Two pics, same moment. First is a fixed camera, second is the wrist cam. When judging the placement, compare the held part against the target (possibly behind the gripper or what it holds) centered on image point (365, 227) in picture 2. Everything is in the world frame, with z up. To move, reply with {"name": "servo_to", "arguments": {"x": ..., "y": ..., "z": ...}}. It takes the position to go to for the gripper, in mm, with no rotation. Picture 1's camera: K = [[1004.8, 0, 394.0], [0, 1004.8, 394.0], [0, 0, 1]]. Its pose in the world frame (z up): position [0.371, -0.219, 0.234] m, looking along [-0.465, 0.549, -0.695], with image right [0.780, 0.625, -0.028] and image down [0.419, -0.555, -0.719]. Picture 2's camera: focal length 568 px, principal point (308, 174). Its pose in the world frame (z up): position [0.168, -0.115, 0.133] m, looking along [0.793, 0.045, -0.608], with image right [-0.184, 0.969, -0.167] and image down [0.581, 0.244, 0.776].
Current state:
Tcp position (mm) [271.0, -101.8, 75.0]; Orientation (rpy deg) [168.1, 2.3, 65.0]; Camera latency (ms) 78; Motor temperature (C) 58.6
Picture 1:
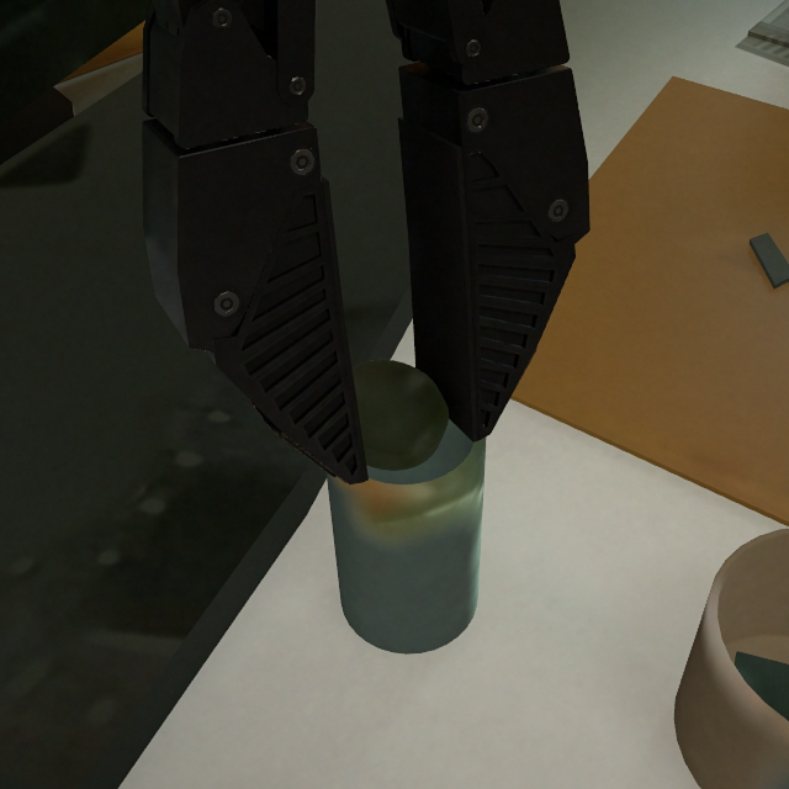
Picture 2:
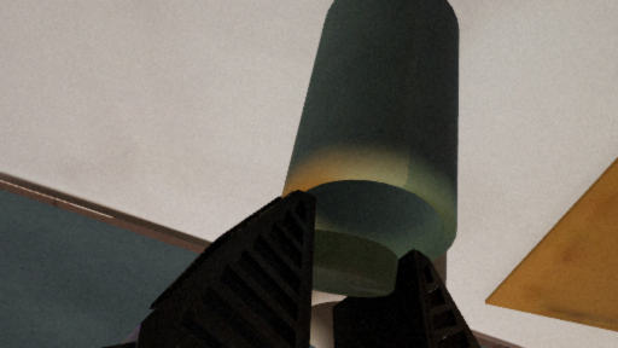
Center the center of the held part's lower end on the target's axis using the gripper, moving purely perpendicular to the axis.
{"name": "servo_to", "arguments": {"x": 271.5, "y": -95.9, "z": 75.0}}
